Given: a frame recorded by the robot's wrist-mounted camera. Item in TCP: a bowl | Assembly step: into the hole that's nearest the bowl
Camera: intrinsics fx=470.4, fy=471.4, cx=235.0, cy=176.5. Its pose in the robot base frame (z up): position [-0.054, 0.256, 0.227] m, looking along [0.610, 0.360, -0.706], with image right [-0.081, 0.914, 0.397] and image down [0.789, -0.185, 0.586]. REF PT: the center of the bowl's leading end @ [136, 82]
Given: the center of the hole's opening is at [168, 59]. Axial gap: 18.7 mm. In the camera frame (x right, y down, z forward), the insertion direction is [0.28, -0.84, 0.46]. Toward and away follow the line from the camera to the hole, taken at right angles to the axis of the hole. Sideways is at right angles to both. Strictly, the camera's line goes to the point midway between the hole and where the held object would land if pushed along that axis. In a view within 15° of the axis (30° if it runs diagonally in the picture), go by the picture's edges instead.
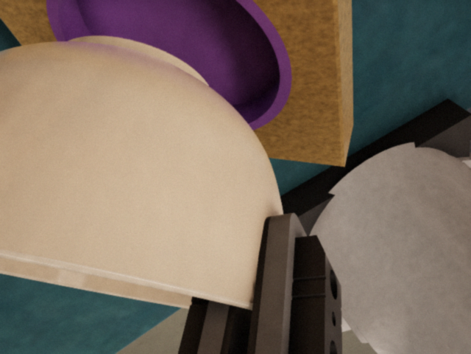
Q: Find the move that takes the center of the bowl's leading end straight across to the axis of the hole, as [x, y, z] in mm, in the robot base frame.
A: [7.6, 4.3, -0.8]
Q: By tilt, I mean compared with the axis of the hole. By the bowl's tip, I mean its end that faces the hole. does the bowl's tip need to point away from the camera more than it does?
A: yes
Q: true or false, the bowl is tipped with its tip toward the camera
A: true
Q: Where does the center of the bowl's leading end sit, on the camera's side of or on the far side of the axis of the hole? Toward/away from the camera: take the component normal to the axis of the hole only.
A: Camera's side
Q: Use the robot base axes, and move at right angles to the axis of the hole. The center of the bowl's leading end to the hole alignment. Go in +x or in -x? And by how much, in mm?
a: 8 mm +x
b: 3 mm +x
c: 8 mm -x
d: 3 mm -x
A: a
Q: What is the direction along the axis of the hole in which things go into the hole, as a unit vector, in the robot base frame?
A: [-0.40, 0.58, -0.71]
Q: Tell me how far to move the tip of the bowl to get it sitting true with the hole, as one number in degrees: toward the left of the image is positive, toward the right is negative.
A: -10°
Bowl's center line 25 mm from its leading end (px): [116, 154]
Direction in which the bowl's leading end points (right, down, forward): [0.17, -0.94, 0.30]
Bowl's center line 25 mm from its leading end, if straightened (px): [104, 145]
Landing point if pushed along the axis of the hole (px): [156, 41]
